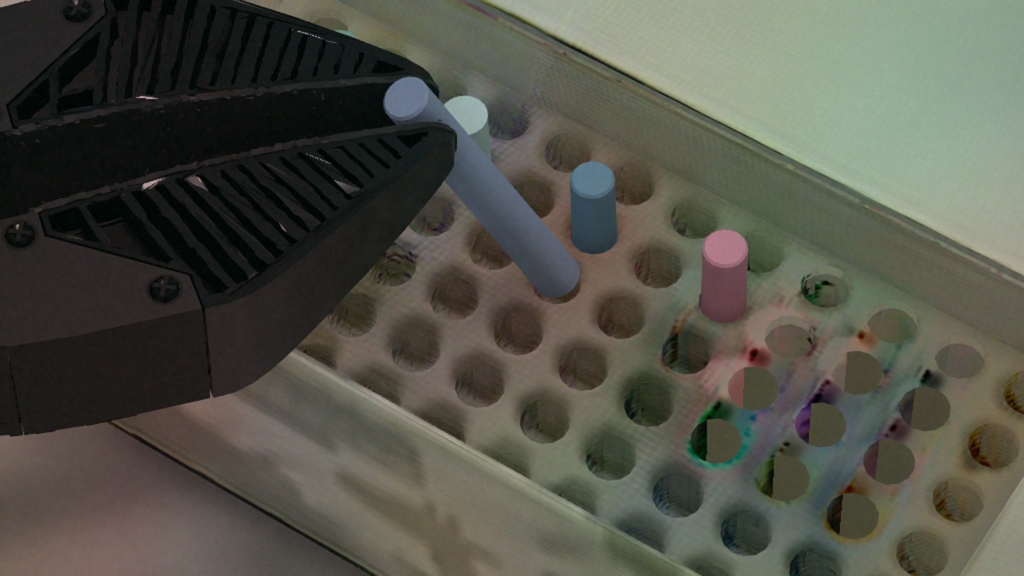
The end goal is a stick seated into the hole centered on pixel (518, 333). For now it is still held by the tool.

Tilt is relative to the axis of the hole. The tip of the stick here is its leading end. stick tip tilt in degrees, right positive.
19
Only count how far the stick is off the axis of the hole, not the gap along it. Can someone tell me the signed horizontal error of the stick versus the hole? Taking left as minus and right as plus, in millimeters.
+7 mm
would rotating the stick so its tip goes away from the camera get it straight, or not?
no
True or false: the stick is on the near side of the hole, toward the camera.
False
